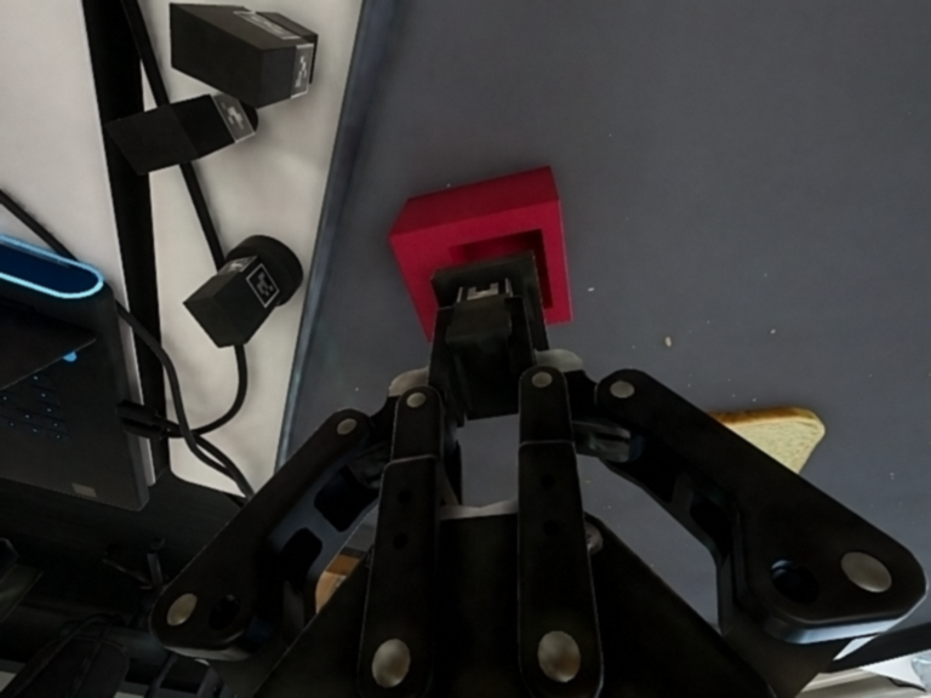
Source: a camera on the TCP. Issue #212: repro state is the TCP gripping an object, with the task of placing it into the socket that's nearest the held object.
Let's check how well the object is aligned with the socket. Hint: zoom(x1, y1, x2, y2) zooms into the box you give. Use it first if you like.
zoom(380, 210, 650, 480)
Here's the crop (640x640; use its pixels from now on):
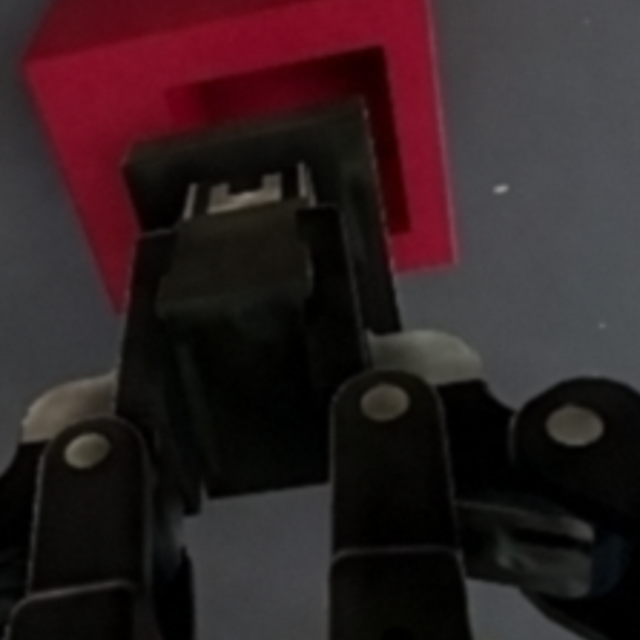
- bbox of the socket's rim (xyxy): [162, 43, 411, 263]
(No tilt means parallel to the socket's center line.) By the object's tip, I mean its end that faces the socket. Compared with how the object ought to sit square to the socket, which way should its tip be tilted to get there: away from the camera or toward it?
Toward it
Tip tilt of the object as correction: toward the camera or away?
As correction, the tip should be tilted 9.9° toward the camera.
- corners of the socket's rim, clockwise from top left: (162, 88), (385, 43), (411, 232), (214, 263)
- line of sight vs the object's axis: 22.9 degrees
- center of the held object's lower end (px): (269, 222)
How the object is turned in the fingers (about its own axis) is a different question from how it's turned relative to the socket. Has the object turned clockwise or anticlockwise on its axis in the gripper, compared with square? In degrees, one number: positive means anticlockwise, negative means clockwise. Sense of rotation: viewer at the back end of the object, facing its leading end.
1.4
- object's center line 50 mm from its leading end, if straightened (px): (259, 406)
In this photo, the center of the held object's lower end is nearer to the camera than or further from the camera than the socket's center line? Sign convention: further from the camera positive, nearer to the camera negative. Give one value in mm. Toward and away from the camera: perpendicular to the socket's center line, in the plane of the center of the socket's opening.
0.8
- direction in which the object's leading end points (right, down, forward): [0.08, -0.49, 0.87]
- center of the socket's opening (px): (291, 163)
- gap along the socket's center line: 21.2 mm
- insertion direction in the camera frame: [0.08, -0.63, 0.77]
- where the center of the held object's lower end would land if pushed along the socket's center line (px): (271, 166)
